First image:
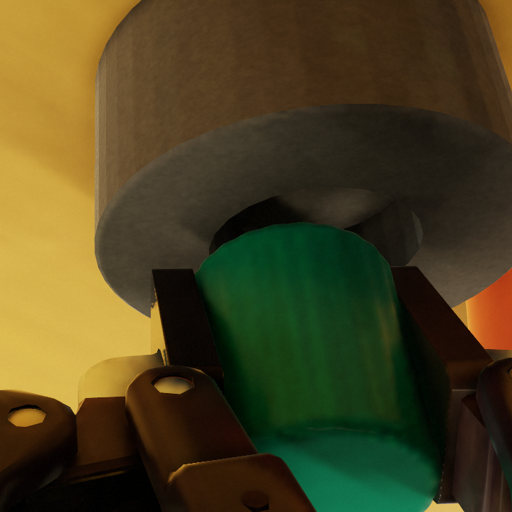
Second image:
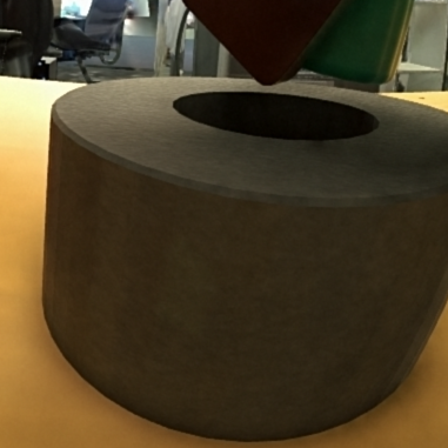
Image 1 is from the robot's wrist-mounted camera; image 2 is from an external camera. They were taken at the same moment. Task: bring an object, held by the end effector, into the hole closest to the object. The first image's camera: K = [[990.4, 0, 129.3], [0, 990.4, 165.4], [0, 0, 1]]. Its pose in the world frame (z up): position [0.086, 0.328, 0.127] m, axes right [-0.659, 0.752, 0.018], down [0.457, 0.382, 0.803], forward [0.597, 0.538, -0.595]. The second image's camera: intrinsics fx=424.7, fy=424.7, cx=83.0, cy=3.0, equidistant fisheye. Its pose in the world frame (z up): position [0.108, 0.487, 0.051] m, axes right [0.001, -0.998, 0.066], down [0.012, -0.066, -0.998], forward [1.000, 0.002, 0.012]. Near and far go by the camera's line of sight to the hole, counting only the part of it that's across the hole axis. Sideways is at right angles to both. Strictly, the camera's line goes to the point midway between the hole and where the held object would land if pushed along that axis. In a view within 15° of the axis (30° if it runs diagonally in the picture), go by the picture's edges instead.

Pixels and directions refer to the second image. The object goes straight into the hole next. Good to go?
No. Tilt the object's rear end 12.3° left and 4.3° away from the camera, pivoting on its leading end. Move the object 4.2 mm left and 4.9 mm towards the camera. Then push it straight in.
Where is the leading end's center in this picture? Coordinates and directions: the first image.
(288, 291)
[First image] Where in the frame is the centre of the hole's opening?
(314, 248)
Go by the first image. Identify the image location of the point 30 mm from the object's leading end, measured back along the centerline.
(315, 444)
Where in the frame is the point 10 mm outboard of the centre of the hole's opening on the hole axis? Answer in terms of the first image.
(322, 298)
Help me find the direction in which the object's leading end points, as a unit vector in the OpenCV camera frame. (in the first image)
[-0.01, -0.65, 0.76]
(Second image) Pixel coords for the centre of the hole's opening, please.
(276, 110)
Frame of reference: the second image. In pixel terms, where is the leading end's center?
(305, 55)
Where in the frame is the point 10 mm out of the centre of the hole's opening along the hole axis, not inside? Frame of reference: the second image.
(282, 53)
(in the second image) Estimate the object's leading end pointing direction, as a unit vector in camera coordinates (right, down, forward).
[-0.22, 0.96, 0.15]
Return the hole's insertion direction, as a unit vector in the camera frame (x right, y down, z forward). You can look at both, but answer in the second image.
[-0.07, 1.00, -0.01]
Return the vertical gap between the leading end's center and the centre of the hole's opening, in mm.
9.7 mm
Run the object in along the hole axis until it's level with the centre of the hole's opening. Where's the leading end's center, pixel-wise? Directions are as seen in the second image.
(299, 107)
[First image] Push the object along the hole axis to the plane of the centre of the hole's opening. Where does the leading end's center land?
(281, 242)
